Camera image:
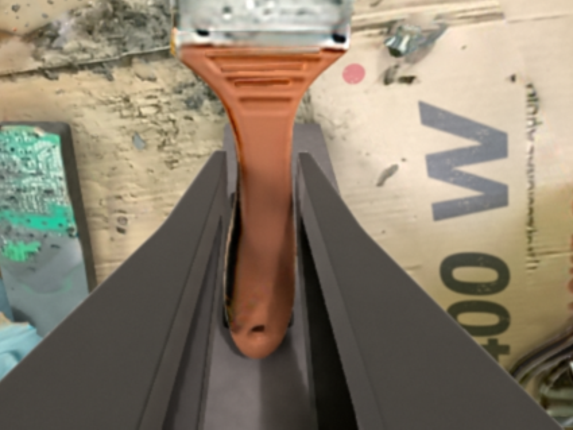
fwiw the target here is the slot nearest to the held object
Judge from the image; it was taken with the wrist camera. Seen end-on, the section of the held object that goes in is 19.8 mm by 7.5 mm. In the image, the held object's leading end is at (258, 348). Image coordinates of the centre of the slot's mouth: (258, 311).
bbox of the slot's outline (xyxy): [221, 296, 294, 328]
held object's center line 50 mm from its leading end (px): (260, 215)
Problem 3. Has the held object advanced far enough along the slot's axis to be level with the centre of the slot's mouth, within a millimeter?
yes
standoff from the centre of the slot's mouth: 0.0002 m
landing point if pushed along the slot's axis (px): (258, 349)
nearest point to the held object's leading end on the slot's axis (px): (258, 311)
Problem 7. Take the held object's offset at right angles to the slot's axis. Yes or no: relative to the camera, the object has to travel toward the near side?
No
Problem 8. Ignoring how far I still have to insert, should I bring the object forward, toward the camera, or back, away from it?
I should bring it back.
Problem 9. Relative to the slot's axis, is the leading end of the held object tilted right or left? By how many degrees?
0°
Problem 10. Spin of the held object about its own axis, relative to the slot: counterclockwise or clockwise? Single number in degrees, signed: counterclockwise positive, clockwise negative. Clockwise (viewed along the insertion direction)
5
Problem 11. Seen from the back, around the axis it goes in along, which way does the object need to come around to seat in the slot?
Clockwise
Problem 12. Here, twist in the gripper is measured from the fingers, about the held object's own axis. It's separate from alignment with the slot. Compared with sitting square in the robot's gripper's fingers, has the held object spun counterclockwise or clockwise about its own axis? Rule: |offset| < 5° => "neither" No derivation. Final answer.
counterclockwise
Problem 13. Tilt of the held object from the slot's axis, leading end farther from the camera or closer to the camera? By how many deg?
closer, 1°
